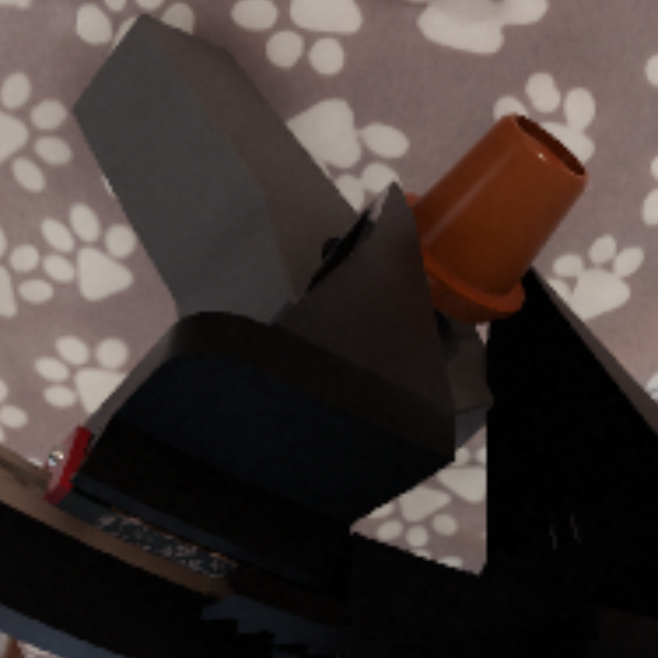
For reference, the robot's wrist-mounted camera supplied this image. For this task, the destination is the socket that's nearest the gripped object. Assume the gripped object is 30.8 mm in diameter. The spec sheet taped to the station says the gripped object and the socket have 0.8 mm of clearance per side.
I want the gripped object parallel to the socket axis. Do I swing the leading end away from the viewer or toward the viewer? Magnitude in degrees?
6 degrees toward

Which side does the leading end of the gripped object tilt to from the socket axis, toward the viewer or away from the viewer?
Away

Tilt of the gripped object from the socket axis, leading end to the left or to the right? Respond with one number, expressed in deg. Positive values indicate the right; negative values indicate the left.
1

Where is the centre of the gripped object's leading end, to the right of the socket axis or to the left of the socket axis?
Right

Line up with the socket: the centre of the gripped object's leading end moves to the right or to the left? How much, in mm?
3.1 mm left

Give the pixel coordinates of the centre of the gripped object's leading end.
[438, 274]

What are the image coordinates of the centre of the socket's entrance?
[391, 299]

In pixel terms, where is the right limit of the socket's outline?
[456, 358]

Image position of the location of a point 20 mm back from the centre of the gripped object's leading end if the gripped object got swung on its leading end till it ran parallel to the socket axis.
[509, 197]

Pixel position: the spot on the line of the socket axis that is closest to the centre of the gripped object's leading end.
[421, 267]

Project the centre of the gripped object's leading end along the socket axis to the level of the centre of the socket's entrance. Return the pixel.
[408, 305]
